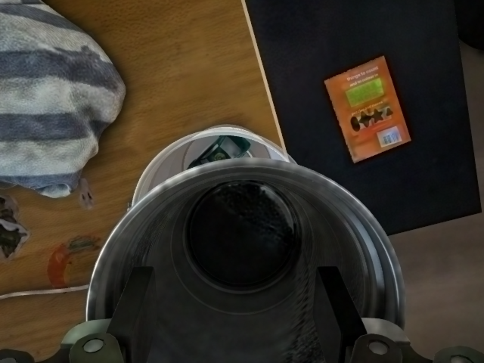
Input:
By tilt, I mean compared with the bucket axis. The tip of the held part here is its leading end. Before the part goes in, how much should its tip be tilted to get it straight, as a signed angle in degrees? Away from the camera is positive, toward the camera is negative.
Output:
-10°
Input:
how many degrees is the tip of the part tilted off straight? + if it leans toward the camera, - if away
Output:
-10°
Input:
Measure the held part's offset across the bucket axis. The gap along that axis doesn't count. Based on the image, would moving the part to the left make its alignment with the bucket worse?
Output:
No
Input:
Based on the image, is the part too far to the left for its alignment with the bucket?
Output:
No
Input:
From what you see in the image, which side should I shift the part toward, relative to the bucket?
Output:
The left
